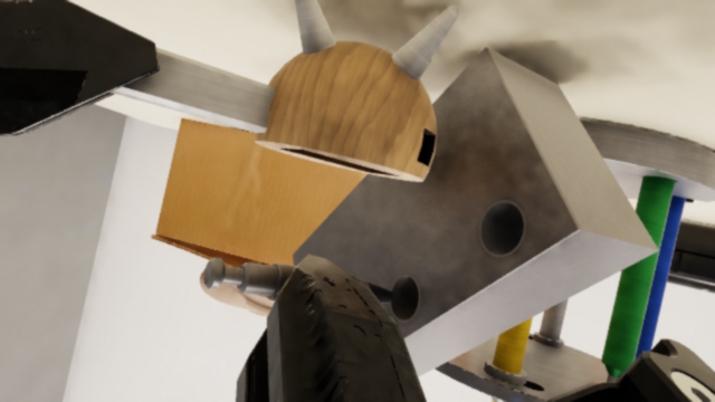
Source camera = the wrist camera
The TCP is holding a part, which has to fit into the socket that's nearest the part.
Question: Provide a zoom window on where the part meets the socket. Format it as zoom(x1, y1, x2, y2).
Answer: zoom(340, 230, 460, 350)
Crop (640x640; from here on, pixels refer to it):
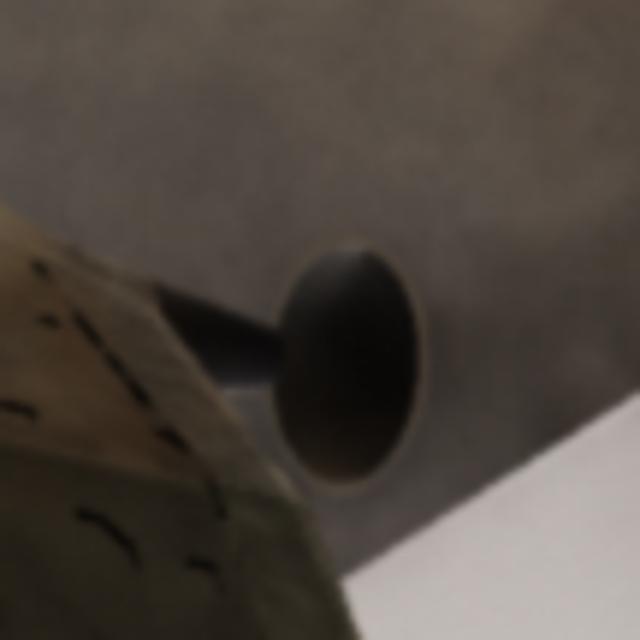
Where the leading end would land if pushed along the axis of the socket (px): (337, 364)
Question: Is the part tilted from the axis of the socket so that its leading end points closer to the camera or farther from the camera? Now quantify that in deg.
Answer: Closer, 2 degrees
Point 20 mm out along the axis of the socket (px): (63, 335)
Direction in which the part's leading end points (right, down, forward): [0.84, 0.21, 0.50]
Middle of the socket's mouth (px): (343, 363)
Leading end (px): (267, 357)
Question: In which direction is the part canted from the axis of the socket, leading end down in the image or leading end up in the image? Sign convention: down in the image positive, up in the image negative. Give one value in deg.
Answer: 1
